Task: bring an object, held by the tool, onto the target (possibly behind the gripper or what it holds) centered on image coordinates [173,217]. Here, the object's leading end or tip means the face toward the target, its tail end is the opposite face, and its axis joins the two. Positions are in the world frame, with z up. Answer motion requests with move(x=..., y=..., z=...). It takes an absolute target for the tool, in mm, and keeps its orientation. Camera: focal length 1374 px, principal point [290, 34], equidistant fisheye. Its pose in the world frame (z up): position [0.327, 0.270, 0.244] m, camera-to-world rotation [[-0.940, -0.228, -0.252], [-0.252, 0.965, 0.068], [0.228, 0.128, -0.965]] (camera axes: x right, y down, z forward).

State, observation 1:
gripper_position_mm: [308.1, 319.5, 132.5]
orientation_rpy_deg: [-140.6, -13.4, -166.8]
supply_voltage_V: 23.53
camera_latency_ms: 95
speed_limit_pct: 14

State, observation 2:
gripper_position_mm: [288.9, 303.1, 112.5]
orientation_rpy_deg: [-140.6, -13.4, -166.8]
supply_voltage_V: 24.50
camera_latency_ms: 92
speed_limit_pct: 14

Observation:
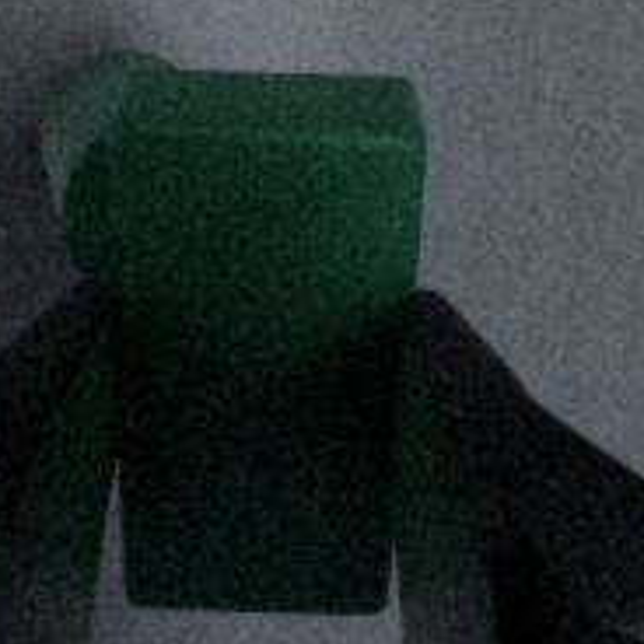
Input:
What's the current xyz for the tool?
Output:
[288.9, 303.1, 112.5]
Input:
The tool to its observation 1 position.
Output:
move(x=308.1, y=319.5, z=132.5)
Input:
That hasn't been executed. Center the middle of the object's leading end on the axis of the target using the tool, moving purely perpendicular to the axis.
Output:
move(x=293.7, y=302.4, z=112.5)
